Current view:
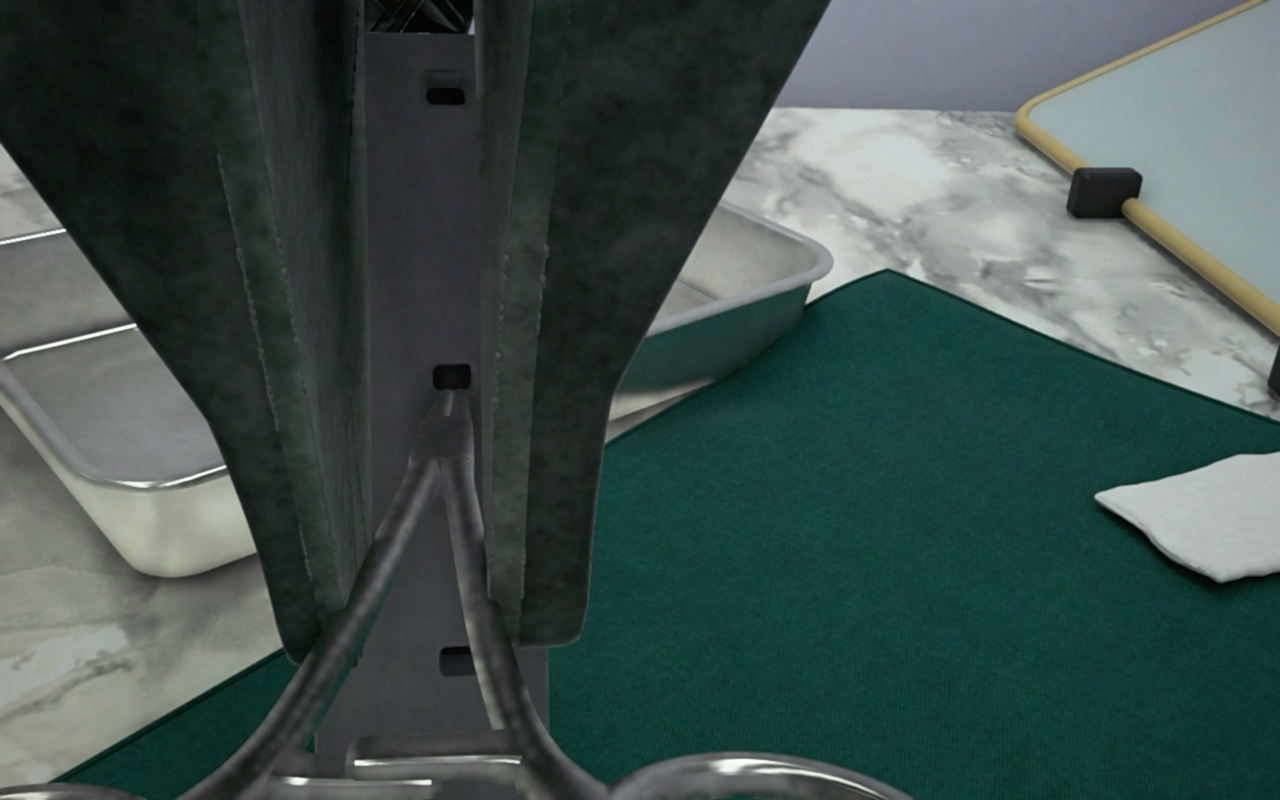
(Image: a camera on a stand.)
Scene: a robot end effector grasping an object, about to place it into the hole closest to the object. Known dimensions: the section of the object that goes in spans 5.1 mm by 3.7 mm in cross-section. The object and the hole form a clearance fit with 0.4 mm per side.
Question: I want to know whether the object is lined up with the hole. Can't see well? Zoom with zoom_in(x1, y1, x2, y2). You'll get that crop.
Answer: zoom_in(400, 350, 510, 460)
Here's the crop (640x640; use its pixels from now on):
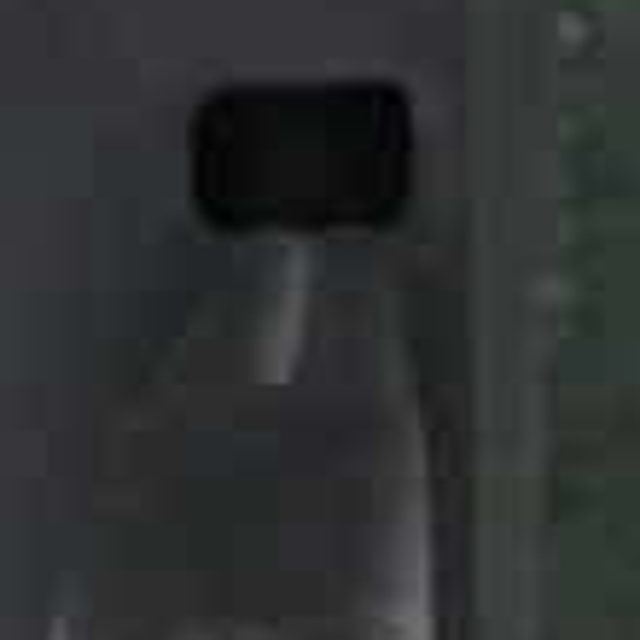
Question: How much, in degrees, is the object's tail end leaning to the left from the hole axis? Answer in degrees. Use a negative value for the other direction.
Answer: 3
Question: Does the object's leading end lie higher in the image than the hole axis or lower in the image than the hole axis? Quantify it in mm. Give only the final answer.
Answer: lower, 2.1 mm
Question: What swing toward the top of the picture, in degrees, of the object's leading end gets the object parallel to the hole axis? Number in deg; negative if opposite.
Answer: -10
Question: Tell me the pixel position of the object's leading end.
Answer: (310, 266)
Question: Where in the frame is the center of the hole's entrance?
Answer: (307, 170)
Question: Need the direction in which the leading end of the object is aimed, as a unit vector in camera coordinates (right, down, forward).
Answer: [-0.10, -0.24, 0.97]
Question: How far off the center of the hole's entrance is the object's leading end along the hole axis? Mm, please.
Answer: Unclear from nearly end-on: about 0 to 10 mm. A side view would settle it.
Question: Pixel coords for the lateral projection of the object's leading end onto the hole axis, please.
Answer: (309, 176)
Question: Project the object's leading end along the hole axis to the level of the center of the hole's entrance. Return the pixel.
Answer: (308, 258)
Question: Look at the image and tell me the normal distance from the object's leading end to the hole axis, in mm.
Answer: 2.1 mm
